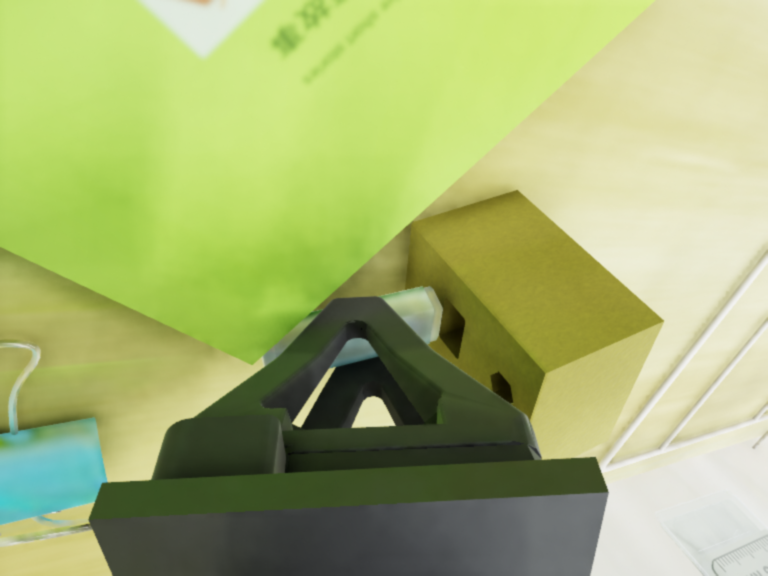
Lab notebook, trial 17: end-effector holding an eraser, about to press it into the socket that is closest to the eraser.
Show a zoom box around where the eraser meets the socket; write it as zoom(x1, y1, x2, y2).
zoom(200, 160, 480, 440)
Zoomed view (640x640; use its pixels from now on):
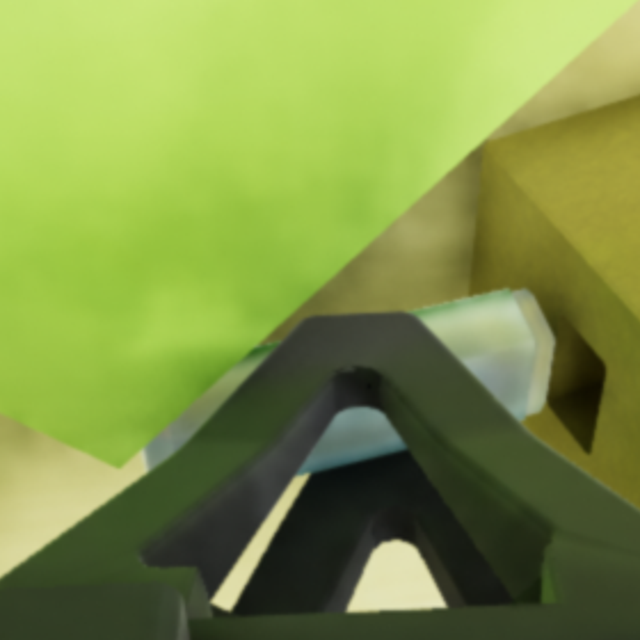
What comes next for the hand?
Swing the eraser's tail end 7° toward the bottom of the picture and 8° toward the viewer, pivoting on its leading end. Turn it 4° anticlockwise, as seen from its tail end. Move the eraser 6 mm toward the bottom of the picture and 2 mm toward the viewer. Then slide it straight in.
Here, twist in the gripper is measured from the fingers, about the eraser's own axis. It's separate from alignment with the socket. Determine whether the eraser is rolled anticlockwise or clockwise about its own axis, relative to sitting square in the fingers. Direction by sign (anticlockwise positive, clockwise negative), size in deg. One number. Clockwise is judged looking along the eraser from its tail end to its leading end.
-14
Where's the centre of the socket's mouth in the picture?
(575, 385)
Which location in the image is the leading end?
(538, 349)
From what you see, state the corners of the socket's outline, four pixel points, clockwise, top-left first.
(560, 311), (607, 366), (589, 458), (546, 403)
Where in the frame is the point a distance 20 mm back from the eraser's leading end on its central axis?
(387, 386)
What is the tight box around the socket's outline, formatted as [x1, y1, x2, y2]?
[546, 311, 607, 458]
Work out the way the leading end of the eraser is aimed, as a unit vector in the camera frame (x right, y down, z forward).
[0.95, -0.21, 0.24]
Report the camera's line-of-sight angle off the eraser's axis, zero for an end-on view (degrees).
73
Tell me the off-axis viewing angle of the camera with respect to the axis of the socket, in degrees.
63
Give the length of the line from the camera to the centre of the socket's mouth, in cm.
20.1 cm
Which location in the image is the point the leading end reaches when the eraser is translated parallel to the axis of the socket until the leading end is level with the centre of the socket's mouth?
(552, 344)
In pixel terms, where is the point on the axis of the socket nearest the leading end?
(561, 391)
